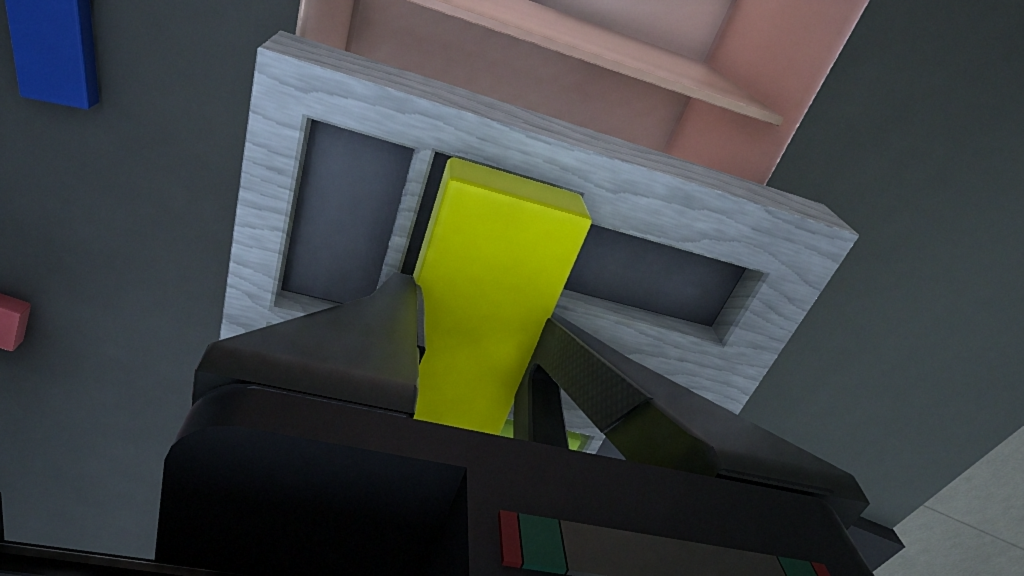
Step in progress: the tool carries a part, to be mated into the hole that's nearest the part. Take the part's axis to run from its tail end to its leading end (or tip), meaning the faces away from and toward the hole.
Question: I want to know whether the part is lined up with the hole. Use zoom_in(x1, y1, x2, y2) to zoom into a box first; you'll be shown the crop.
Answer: zoom_in(250, 10, 760, 520)
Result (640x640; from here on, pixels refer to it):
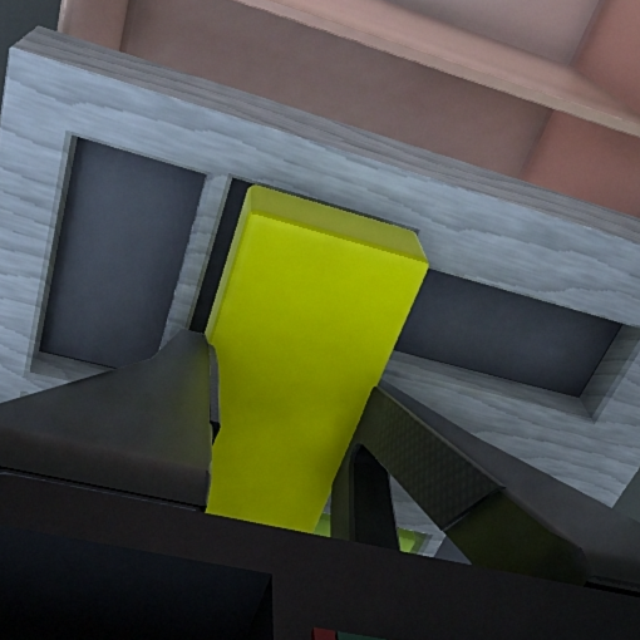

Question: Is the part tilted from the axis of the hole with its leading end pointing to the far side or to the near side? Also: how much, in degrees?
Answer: 1° to the far side

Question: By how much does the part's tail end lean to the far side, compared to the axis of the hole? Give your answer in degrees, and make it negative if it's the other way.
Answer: -1

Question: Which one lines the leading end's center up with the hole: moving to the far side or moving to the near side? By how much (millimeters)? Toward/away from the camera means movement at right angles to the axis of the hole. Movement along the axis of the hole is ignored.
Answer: 2.1 mm to the far side

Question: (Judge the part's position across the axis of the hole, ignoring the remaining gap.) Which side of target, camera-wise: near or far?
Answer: Near.

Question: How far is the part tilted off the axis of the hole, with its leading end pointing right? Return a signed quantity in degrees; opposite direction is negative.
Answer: -1

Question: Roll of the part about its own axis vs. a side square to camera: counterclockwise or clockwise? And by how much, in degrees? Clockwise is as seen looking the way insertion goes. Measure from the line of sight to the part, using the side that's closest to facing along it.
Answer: 20° clockwise

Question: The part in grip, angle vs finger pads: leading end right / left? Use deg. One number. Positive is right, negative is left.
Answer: 0

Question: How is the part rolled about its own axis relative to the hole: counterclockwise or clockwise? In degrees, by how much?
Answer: 0°

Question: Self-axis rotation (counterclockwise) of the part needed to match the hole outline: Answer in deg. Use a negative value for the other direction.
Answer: 0

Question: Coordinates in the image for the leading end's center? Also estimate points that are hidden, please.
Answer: [282, 355]

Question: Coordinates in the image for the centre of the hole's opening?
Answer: [272, 357]

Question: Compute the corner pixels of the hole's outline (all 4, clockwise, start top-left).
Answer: [230, 175], [417, 230], [304, 498], [147, 466]

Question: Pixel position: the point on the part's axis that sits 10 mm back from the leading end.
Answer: [284, 386]

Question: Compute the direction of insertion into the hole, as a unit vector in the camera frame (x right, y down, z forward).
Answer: [-0.07, -0.53, 0.85]

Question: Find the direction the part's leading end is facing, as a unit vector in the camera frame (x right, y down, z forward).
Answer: [-0.08, -0.51, 0.86]

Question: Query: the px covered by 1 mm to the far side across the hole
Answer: 4.7

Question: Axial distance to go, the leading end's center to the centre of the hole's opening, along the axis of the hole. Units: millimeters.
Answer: 2.7 mm

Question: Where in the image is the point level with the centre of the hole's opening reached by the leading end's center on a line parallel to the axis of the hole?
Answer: [282, 347]
